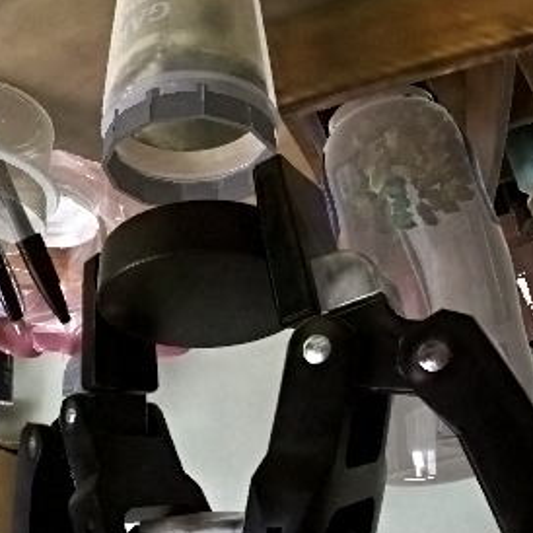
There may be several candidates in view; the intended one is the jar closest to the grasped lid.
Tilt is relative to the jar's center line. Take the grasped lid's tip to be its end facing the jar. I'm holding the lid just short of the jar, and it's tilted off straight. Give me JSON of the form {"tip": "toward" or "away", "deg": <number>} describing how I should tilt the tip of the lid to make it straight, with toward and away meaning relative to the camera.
{"tip": "toward", "deg": 11}
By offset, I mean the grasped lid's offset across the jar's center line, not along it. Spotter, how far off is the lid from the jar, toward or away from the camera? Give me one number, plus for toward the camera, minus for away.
-7.2 mm
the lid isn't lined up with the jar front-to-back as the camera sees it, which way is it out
back, away from the camera
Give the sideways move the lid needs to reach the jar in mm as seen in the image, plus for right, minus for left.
-2.4 mm
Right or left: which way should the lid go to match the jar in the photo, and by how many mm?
Left, 2.4 mm
